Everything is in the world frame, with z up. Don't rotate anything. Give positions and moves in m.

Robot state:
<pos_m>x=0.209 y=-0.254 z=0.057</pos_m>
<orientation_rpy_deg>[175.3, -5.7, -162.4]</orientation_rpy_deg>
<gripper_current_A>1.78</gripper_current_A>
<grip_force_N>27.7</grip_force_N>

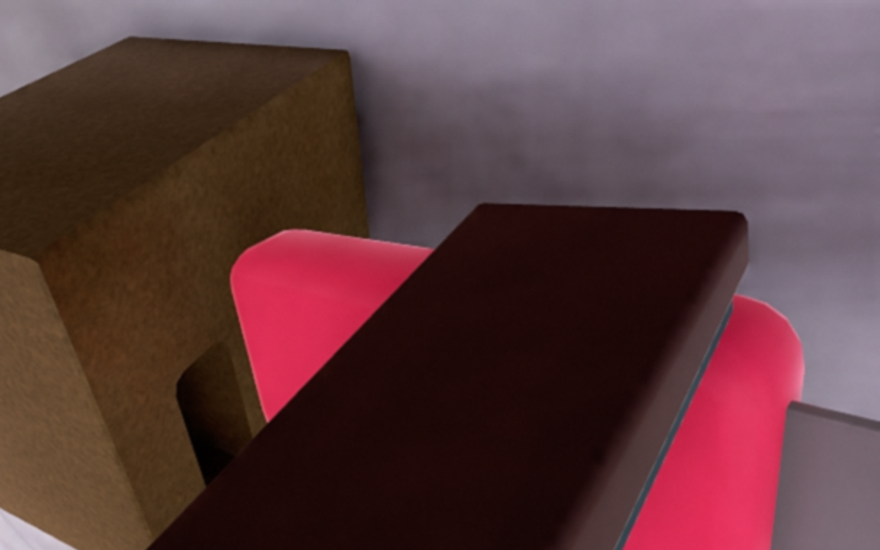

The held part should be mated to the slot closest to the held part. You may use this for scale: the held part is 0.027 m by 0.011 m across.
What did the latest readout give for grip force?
27.7 N

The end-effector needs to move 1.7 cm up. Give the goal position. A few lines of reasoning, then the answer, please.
Now at x=0.209 y=-0.254 z=0.057
Move by x=0.000 y=0.000 z=0.017
x: 0.209 + 0.000 = 0.209
y: -0.254 + 0.000 = -0.254
z: 0.057 + 0.017 = 0.074
So: x=0.209 y=-0.254 z=0.074
